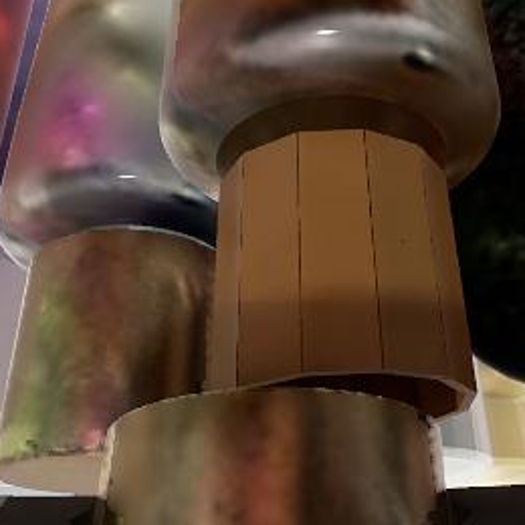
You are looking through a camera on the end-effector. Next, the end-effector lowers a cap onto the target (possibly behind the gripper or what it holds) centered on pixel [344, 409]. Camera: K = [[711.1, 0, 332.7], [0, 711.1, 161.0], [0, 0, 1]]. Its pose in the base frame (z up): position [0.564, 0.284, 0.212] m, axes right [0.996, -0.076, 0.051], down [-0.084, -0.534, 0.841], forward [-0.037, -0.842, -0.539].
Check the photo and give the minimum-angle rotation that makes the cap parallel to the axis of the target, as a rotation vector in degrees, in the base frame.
[3, 1, 0]

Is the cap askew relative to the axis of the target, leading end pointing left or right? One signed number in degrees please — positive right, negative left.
1

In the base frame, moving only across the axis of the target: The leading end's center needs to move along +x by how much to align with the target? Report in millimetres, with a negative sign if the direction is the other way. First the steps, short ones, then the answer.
Move right ≈ 8.6 mm, along [1.00, -0.10, 0.00]
Move farther from the camera ≈ 2.5 mm, along [-0.10, -1.00, 0.00]
x: 8.6 × 1.0 + 2.5 × -0.1 = 8.4 mm
Answer: 8.4

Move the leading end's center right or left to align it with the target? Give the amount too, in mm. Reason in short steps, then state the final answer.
Leading end at (276, 438), target at (344, 409)
Gap along the axis ≈ 3.7 mm
Pushed straight on, it lands at (276, 408)
Its miss has a component of 68.1 px left
Scale that way ≈ 7.88 px/mm
Offset = 68.1 / 7.88 = 8.6 mm
Answer: 8.6 mm right

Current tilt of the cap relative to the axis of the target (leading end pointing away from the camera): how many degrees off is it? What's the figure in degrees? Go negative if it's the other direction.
3

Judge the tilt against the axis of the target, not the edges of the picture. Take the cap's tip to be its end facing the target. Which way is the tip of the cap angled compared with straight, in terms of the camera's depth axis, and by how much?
Away from the camera, 3°

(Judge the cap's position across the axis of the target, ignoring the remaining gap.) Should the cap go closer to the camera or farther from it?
Farther

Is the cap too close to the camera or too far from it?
Too close

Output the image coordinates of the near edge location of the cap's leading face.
(266, 385)

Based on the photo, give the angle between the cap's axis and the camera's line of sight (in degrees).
76

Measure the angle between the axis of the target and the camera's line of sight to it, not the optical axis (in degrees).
77

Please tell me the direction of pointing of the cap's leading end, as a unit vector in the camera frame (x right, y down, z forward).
[-0.03, -0.81, 0.58]

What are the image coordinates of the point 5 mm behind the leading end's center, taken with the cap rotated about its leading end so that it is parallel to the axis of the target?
(276, 483)

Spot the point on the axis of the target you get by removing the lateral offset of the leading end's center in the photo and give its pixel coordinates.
(345, 439)
